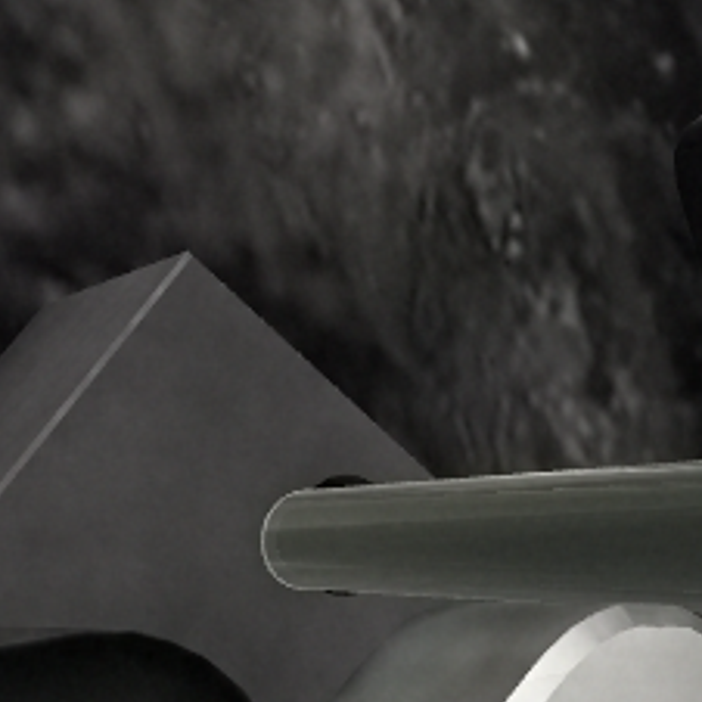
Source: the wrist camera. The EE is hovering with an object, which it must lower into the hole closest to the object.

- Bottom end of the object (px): (305, 539)
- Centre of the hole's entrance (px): (345, 534)
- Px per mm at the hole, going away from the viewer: 8.5
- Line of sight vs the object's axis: 20.2 deg
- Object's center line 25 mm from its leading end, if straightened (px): (416, 538)
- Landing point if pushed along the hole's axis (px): (297, 539)
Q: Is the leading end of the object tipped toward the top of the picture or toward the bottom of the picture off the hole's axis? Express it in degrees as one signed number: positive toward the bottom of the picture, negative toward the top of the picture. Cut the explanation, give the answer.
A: +0.1
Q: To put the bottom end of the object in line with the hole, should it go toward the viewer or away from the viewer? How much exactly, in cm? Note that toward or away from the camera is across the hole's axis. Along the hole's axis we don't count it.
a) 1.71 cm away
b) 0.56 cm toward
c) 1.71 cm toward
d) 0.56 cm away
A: d
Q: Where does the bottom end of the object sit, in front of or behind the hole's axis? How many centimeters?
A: In front, 0.56 cm
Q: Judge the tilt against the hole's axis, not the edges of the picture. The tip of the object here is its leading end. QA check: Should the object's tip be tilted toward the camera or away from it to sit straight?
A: The tip should be tilted 4.0° toward the camera.
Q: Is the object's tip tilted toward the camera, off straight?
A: No.
